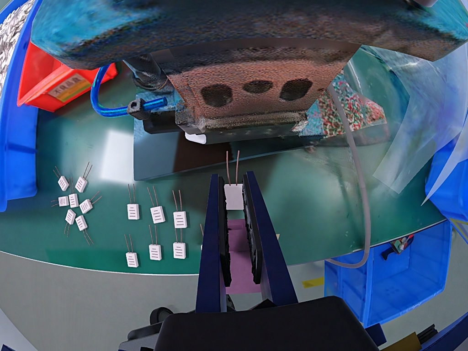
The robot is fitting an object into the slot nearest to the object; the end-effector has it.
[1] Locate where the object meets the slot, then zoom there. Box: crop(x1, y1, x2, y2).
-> crop(150, 120, 300, 270)
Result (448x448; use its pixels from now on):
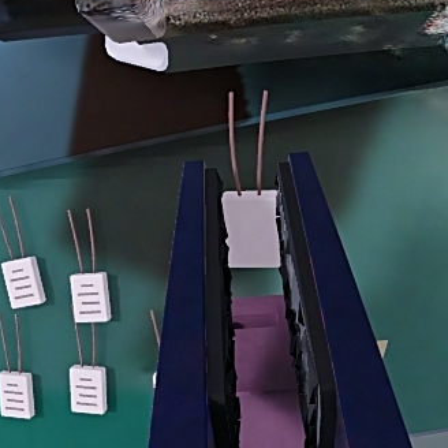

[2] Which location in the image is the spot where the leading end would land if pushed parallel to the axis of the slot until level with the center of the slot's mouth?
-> (261, 332)

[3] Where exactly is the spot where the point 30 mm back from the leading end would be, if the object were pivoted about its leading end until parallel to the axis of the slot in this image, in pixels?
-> (241, 114)

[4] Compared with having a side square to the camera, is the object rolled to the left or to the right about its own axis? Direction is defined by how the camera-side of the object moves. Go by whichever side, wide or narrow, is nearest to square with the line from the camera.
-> Left

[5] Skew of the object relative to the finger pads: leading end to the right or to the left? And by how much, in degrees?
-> 0°

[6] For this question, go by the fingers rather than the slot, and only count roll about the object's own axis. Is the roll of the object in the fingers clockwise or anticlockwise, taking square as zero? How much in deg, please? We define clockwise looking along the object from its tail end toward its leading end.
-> Clockwise, 10°

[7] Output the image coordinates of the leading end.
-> (255, 262)

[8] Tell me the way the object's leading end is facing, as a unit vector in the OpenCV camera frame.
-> [0.07, 0.93, 0.35]

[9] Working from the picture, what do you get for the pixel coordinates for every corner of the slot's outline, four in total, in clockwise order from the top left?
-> (226, 315), (278, 312), (279, 326), (225, 329)

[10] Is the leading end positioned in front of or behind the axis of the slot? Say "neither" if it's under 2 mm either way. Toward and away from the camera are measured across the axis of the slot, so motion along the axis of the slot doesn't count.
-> In front

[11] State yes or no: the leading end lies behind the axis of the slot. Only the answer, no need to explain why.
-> No

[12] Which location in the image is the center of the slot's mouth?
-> (252, 321)

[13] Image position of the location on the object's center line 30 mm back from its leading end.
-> (243, 115)

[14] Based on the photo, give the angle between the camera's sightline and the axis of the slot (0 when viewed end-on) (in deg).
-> 57°

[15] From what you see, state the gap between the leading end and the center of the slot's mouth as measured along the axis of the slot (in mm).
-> 17 mm

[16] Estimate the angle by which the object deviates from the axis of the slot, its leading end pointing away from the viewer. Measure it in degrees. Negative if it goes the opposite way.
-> 1

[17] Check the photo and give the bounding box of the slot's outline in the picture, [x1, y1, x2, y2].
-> [225, 312, 279, 329]
